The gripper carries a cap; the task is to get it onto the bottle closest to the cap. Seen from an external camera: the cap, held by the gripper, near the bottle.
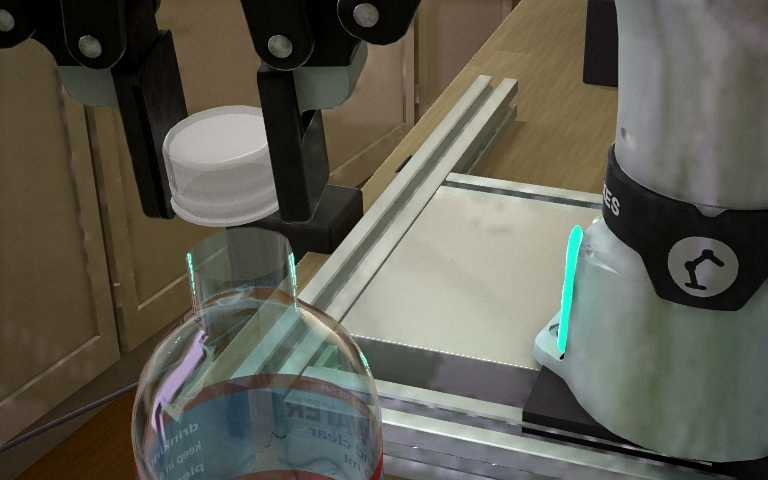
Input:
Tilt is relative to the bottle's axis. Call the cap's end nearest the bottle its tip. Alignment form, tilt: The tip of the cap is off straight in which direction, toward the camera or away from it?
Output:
The tip is off straight by 5° away from the camera.
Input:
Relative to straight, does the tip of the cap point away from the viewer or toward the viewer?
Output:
away
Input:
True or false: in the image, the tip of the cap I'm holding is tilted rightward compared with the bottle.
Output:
True
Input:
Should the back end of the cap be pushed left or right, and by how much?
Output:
Right, 5°
